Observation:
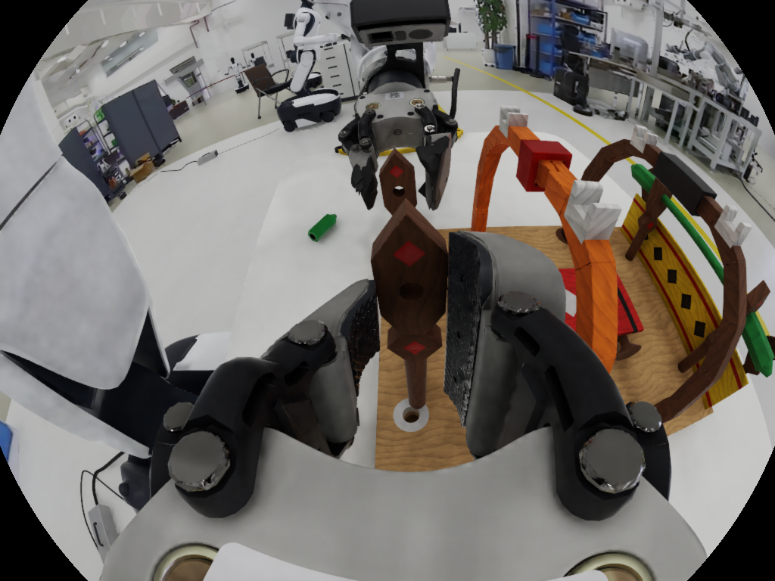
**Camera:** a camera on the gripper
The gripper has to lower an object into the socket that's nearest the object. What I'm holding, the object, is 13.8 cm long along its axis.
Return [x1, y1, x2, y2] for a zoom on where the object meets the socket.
[360, 350, 460, 450]
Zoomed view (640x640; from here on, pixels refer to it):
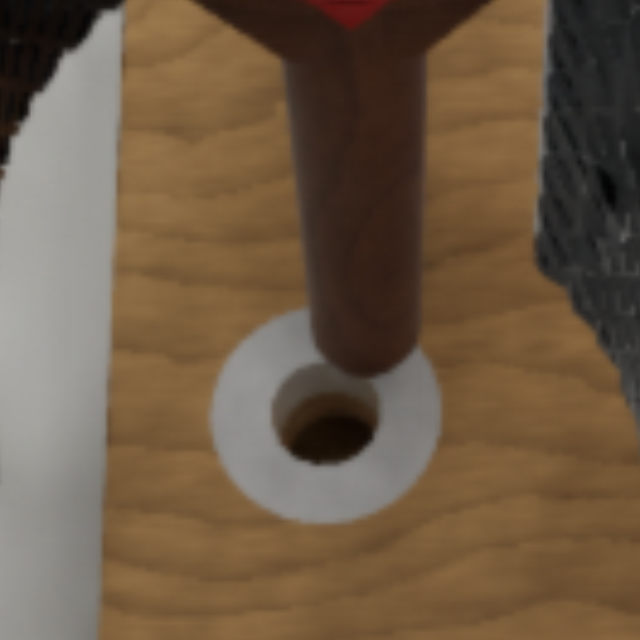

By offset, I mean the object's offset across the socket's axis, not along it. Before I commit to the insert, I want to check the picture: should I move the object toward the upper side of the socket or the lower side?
Move it toward the lower side in the picture.

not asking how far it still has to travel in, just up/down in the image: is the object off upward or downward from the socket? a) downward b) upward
b

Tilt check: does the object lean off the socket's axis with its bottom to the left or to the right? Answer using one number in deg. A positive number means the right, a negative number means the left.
-1
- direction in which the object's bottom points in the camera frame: [0.10, 0.71, 0.70]

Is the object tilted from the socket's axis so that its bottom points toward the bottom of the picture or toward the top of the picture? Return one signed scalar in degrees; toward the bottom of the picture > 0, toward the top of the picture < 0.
6
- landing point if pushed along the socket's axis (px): (368, 358)
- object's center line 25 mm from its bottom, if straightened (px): (356, 263)
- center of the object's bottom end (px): (366, 339)

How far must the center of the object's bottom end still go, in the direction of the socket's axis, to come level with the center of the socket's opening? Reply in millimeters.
Unclear from nearly end-on: probably 0 to 17 mm. A look from the side would help.
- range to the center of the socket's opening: 19.7 cm
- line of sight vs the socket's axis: 14 deg

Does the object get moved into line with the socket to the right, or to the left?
left
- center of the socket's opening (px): (325, 413)
